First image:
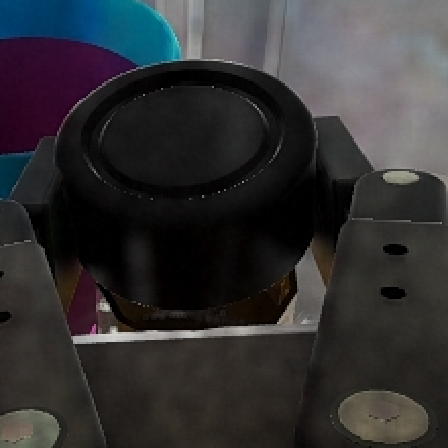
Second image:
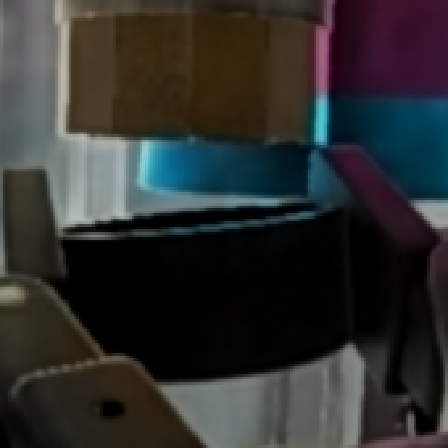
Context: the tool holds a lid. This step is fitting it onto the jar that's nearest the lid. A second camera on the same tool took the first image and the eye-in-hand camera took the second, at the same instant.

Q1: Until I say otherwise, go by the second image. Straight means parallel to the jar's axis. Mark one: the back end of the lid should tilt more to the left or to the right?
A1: left
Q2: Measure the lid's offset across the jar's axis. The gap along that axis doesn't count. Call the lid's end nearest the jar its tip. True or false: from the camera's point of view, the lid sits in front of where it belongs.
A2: False
